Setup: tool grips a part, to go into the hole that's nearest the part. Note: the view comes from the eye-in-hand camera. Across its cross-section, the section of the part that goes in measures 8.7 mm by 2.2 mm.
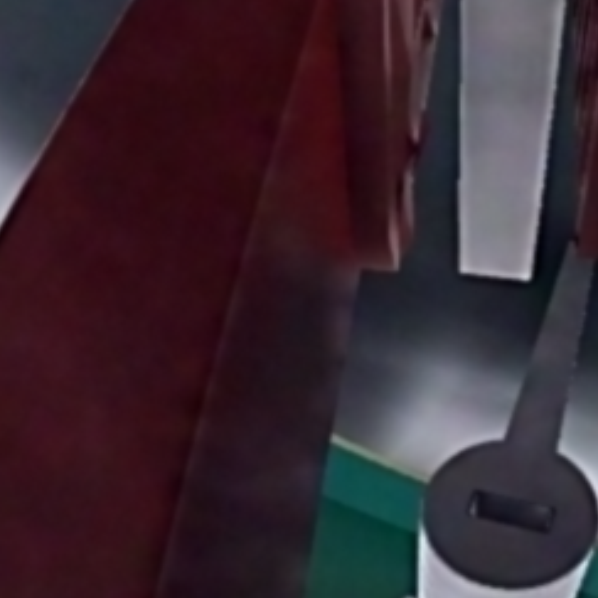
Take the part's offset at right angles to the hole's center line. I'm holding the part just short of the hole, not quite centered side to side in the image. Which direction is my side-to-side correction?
Rightward.

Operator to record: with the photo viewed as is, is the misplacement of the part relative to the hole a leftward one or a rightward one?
Leftward

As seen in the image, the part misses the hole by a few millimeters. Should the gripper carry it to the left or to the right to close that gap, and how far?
To the right, 6 mm

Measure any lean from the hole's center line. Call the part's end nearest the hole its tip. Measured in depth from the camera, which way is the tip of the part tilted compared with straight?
Away from the camera

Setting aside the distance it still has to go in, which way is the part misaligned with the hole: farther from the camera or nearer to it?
Farther

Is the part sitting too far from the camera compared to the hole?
Yes

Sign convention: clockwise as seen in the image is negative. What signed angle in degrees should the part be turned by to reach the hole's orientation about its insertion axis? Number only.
-8
